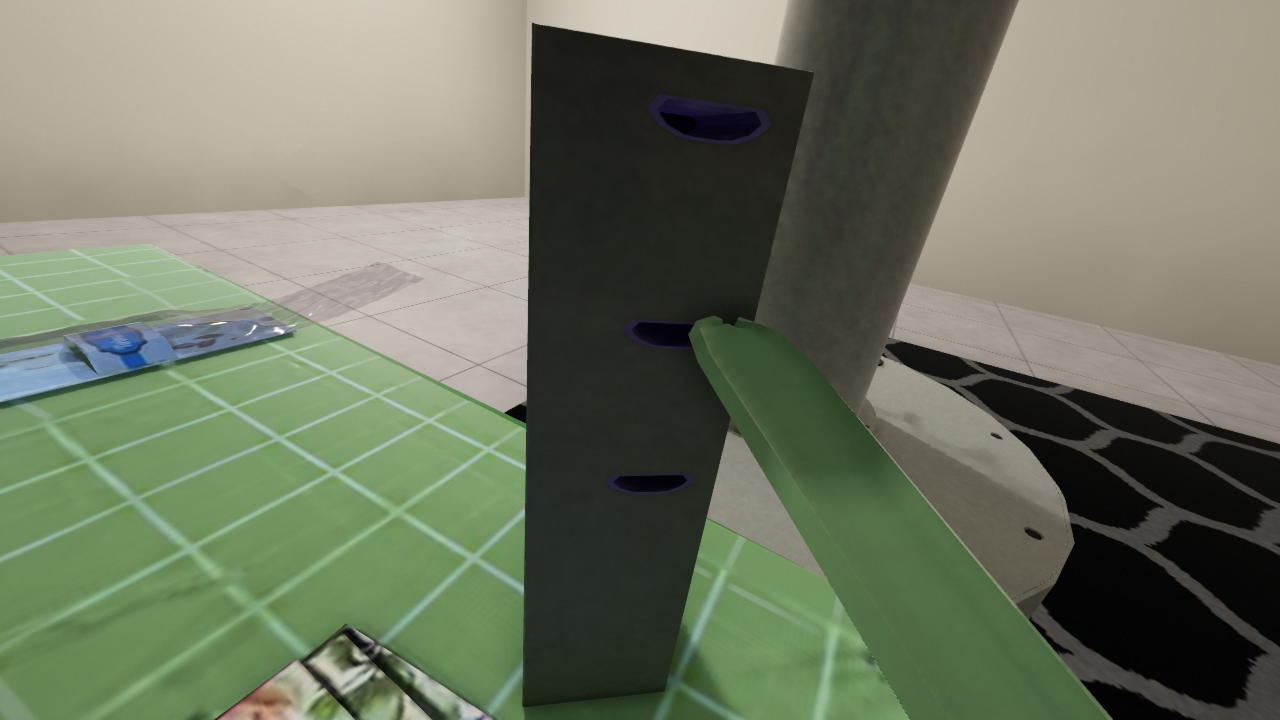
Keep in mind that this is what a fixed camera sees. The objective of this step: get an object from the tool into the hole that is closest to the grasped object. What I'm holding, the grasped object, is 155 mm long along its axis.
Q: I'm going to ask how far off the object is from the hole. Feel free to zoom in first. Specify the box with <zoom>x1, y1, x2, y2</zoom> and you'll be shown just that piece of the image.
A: <zoom>580, 100, 1200, 720</zoom>
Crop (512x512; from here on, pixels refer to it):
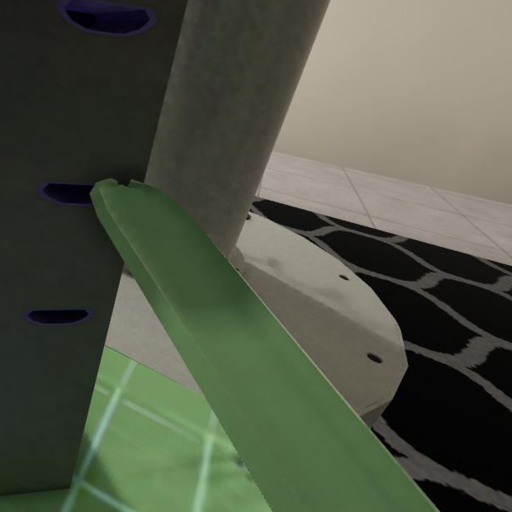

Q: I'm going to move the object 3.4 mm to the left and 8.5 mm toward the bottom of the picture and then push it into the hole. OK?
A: Not yet. Swing the object's tail end 3° toward the top of the picture, pivoting on its leading end. Then make that move, and push it straight in.

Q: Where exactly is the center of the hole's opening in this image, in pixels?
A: (78, 194)

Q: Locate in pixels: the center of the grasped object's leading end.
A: (119, 184)

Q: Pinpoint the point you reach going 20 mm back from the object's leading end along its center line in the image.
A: (166, 250)

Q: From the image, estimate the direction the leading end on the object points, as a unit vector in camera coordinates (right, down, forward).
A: [-0.15, -0.50, 0.85]

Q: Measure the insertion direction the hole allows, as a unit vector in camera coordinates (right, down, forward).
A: [-0.16, -0.45, 0.88]

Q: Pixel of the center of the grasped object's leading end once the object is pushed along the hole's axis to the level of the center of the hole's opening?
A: (95, 156)

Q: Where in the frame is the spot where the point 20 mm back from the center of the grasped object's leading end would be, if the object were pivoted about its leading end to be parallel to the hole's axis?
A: (169, 242)

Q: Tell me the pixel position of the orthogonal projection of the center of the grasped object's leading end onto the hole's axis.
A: (98, 228)

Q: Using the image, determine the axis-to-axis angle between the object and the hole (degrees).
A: 3
